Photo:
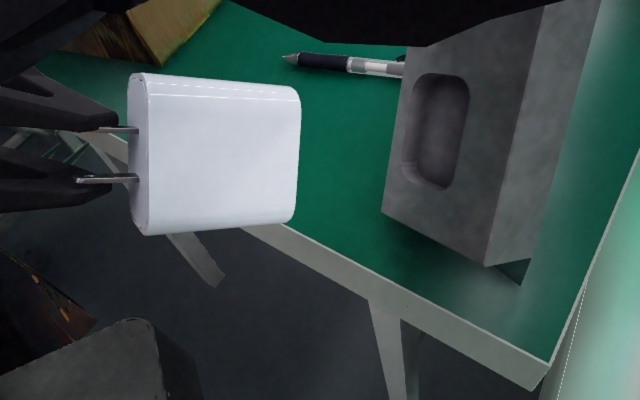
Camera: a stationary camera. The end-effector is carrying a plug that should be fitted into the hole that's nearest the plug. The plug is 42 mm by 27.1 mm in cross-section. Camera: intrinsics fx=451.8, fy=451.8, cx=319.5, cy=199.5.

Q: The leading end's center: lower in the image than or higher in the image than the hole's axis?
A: Lower

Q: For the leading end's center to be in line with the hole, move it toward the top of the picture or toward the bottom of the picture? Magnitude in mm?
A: 9 mm up

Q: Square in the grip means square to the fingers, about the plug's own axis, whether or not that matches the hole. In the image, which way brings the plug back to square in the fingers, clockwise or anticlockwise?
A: clockwise

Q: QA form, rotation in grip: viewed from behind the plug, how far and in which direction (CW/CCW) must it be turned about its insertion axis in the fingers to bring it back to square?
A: 6° CW

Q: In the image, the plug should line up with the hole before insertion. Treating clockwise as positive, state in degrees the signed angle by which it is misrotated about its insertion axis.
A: -5°

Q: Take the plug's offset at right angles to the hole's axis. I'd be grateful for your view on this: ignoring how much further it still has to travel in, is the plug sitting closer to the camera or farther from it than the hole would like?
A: closer
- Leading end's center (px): [279, 154]
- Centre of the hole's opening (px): [431, 132]
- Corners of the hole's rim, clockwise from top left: [415, 71], [474, 77], [449, 197], [397, 176]
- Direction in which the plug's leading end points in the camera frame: [0.84, -0.06, 0.54]
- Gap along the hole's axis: 77 mm
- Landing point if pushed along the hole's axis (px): [448, 153]
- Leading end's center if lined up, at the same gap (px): [265, 127]
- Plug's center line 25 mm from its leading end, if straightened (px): [201, 154]
